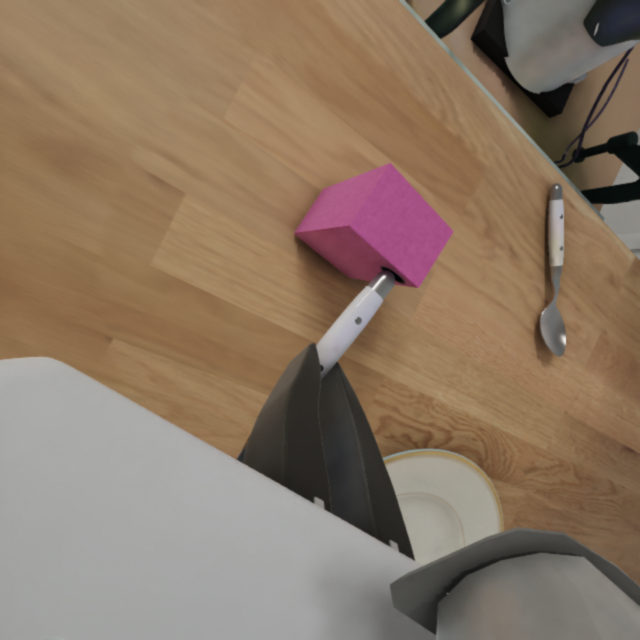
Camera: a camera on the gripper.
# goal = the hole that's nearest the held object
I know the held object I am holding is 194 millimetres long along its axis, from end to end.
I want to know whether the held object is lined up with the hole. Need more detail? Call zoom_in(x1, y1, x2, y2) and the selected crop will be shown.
zoom_in(330, 220, 450, 340)
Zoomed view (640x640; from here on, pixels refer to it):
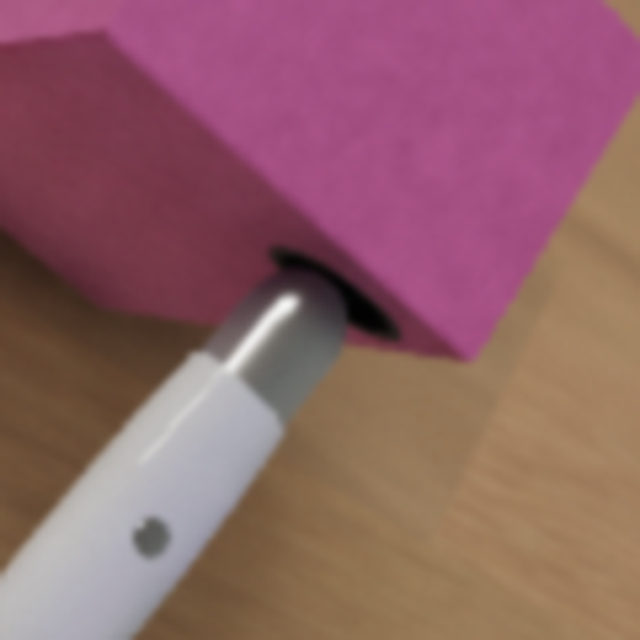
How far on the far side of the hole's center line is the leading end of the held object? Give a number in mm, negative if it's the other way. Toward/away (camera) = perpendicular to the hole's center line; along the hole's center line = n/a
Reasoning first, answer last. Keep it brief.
Leading end at (327, 282), hole at (334, 294)
Gap along the axis ≈ 1.4 mm
Pushed straight in, it lands at (334, 271)
Its miss has a component of 19.8 px towards the camera
Scale that way ≈ 2.79 px/mm
Offset = 19.8 / 2.79 = 7.1 mm
Answer: -7.1
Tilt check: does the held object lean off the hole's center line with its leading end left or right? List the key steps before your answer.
Leading end at (327, 282)
30 mm back along its center line: (150, 501)
If it were straight, that would be at (177, 522)
The difference has a component of 33.3 px left
At about 9.69 px/mm, that's 33.3 / 9.69 = 3.4 mm
Its rear end leans asin(3.4 / 30) = 7° that way, so its leading end points right
Answer: right
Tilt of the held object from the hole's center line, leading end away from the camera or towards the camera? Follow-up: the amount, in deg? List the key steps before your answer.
If it were straight, the held object would be seen about 73° from end-on
It's seen about 71° from end-on
Its rear end leans 73 - 71 = 2° towards the camera, so its leading end points away from the camera
Answer: 2 deg away
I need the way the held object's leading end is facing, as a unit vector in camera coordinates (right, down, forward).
[0.63, -0.77, 0.10]
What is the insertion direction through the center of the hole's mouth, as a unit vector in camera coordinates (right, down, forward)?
[0.54, -0.84, 0.07]
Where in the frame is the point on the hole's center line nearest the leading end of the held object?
(328, 305)
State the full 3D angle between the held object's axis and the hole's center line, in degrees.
7
